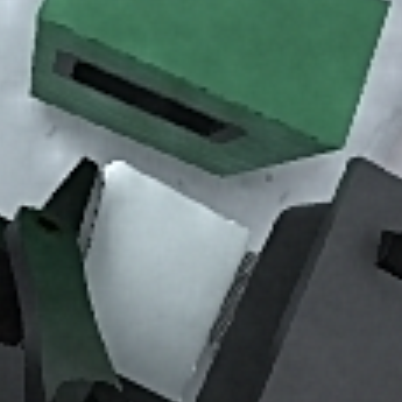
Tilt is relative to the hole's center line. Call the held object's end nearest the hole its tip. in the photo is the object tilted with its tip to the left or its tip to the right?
right

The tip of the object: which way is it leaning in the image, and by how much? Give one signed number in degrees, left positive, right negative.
-5°

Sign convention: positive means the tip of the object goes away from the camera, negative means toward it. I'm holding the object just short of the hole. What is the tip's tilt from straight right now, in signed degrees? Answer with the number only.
2

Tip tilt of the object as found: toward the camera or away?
As found, the tip is tilted 2° away from the camera.

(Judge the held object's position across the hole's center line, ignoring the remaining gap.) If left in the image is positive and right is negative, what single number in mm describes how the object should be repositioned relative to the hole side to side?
+17.3 mm

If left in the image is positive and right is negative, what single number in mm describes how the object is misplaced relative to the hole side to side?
-17.3 mm

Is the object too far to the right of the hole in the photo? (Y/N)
Y
